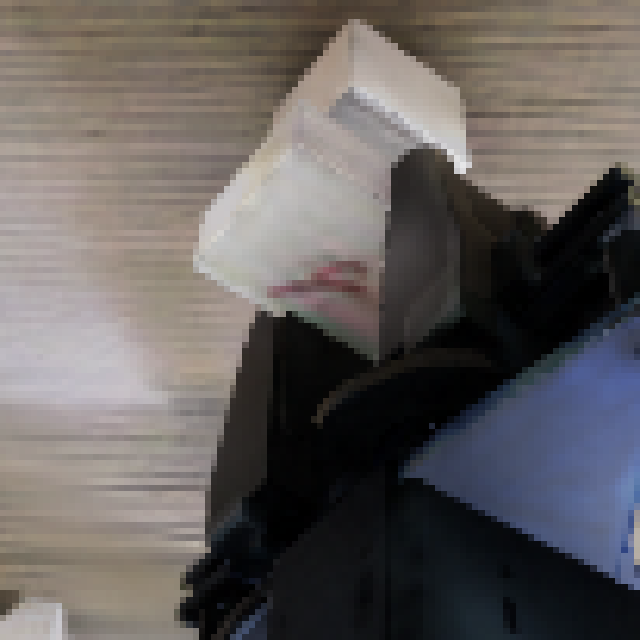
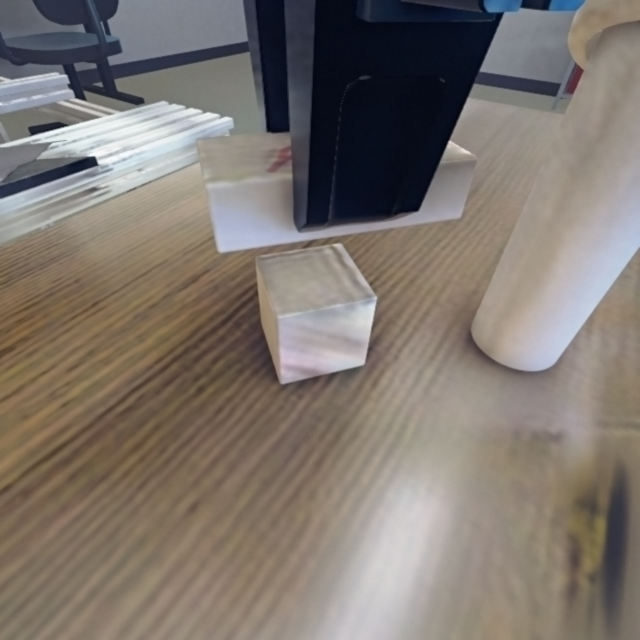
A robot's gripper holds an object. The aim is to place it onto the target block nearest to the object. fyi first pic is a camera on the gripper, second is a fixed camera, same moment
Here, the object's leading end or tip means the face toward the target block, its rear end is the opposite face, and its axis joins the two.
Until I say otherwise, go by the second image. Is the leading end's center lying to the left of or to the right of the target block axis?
right

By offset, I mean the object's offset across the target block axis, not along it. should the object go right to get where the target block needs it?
no

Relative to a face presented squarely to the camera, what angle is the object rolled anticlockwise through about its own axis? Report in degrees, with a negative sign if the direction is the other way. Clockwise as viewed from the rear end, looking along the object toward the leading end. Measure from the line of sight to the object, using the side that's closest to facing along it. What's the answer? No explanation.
20

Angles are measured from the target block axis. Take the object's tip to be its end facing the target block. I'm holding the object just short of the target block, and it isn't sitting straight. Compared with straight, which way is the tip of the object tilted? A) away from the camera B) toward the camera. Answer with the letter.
B

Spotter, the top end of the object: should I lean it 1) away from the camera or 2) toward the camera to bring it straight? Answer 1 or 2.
2

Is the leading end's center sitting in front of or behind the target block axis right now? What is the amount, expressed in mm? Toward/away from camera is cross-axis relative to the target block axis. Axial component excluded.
behind, 3.0 mm

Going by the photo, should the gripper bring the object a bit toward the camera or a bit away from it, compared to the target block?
A bit toward the camera, 3.0 mm.

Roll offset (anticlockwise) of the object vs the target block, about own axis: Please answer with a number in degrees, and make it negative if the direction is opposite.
-1

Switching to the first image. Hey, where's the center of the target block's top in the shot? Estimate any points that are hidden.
(365, 178)

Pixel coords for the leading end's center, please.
(391, 247)

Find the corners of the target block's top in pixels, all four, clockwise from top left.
(349, 83), (473, 166), (380, 264), (258, 190)

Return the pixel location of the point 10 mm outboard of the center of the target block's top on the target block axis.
(364, 209)

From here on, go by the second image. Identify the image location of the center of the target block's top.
(312, 274)

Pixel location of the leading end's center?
(329, 207)

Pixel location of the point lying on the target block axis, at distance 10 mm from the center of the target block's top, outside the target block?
(313, 245)

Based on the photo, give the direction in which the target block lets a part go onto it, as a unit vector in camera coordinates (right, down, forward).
[-0.03, 0.72, 0.70]

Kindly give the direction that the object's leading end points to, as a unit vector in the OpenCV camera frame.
[-0.02, 0.74, 0.68]

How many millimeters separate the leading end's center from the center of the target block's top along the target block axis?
19.4 mm

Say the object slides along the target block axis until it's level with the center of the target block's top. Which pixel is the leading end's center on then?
(326, 269)

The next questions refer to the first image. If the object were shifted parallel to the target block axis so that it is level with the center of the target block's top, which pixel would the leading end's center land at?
(390, 186)

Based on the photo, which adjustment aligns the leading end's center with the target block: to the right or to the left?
left

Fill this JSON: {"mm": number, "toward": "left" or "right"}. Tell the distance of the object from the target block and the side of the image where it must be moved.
{"mm": 4.7, "toward": "left"}

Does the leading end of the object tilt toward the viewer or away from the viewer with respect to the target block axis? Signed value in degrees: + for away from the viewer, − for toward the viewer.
1

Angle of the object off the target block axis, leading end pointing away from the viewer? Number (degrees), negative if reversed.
1

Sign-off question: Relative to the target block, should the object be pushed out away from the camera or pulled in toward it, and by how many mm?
In toward the camera, 1.7 mm
